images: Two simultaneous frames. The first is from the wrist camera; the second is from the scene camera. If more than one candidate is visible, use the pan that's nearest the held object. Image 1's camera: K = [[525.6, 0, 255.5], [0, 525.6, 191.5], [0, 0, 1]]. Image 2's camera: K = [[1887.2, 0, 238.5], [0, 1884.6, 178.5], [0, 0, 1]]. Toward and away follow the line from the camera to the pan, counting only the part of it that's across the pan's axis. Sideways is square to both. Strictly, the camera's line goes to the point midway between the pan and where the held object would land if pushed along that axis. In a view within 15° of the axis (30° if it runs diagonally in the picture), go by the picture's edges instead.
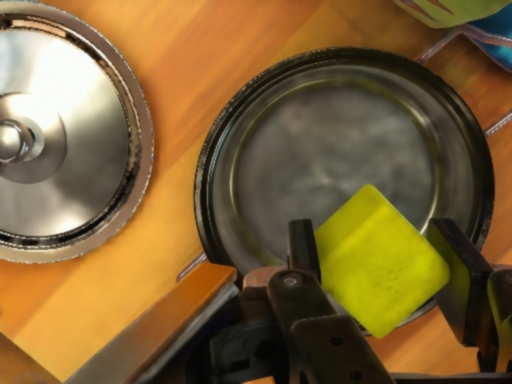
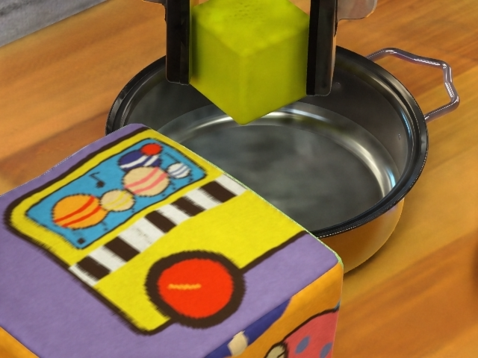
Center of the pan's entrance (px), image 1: (342, 201)
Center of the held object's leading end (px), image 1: (365, 241)
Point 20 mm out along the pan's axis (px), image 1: (350, 216)
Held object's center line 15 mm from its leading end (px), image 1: (373, 257)
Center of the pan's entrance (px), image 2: (266, 131)
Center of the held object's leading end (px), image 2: (250, 89)
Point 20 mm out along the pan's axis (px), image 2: (268, 81)
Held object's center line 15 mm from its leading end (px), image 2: (250, 50)
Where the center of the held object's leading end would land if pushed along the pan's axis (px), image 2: (249, 105)
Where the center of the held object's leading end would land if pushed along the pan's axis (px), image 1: (362, 235)
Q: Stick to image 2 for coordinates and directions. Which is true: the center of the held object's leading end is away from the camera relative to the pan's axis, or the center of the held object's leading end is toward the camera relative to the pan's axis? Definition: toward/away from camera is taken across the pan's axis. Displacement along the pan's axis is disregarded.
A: Away
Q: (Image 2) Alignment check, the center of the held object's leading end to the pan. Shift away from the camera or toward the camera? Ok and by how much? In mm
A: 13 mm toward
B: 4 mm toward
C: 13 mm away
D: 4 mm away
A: A
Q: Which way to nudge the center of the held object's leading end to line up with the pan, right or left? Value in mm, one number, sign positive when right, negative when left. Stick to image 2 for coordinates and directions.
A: 6
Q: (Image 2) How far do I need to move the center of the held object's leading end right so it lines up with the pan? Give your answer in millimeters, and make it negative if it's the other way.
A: 6
